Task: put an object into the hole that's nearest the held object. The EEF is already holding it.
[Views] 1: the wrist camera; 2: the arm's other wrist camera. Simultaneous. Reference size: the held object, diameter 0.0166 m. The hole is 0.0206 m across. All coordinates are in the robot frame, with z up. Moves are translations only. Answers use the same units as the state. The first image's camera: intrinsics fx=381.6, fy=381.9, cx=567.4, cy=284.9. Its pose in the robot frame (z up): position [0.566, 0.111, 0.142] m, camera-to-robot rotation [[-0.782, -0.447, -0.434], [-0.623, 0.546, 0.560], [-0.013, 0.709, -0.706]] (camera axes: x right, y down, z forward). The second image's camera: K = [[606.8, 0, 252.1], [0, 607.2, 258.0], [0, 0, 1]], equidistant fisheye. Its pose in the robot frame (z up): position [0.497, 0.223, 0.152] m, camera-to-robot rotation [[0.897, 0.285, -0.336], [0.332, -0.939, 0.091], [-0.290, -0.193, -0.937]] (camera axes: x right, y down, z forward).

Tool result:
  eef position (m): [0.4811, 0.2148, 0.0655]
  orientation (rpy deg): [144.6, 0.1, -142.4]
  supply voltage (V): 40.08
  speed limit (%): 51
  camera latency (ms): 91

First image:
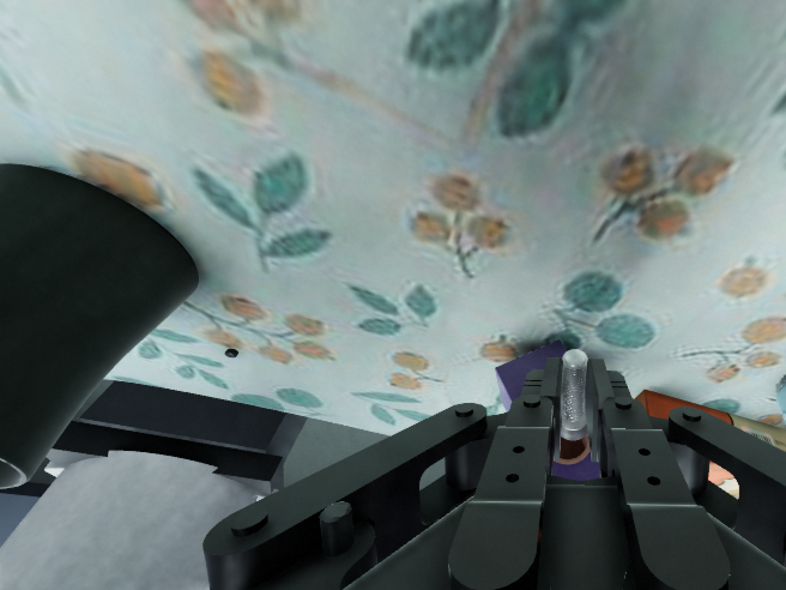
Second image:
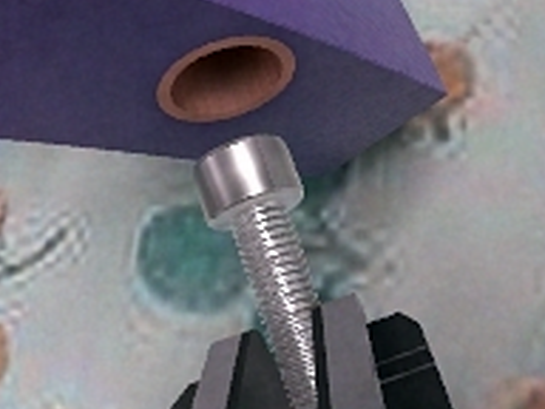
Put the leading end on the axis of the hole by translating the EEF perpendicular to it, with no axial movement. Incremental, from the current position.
[0.0018, 0.0014, 0.0004]

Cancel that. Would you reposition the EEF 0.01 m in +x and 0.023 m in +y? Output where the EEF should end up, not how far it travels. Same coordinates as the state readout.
[0.4911, 0.2378, 0.0655]

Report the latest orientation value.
[144.6, 0.1, -142.4]
